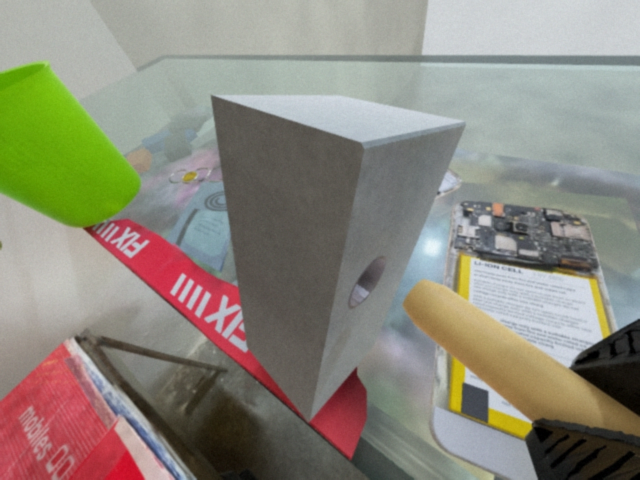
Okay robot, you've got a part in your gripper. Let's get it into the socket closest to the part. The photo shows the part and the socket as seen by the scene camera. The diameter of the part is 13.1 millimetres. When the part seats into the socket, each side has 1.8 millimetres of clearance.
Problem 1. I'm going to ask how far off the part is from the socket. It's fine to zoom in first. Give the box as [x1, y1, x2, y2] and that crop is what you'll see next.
[270, 140, 600, 470]
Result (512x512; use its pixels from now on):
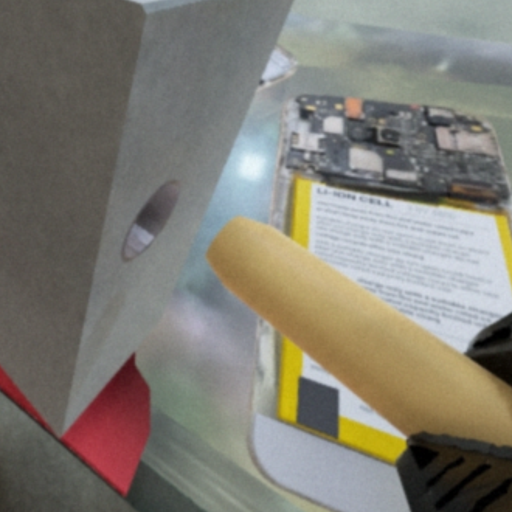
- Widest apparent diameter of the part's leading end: 60 px
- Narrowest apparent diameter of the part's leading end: 15 px
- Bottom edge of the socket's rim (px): [128, 257]
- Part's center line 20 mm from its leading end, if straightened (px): [344, 314]
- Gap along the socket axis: 12 mm
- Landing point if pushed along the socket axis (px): [166, 201]
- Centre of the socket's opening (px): [152, 221]
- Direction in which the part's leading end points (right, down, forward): [-0.62, -0.50, 0.60]
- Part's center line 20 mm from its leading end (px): [339, 324]
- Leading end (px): [223, 238]
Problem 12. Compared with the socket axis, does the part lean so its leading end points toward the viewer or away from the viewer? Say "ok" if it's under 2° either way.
Away
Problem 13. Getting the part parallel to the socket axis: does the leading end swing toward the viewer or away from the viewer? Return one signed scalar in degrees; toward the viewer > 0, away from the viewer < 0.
+6
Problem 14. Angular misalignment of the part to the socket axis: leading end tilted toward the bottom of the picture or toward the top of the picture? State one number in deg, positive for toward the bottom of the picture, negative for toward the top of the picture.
-5
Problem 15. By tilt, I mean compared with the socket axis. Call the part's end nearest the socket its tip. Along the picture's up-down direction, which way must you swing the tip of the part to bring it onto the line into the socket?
Downward
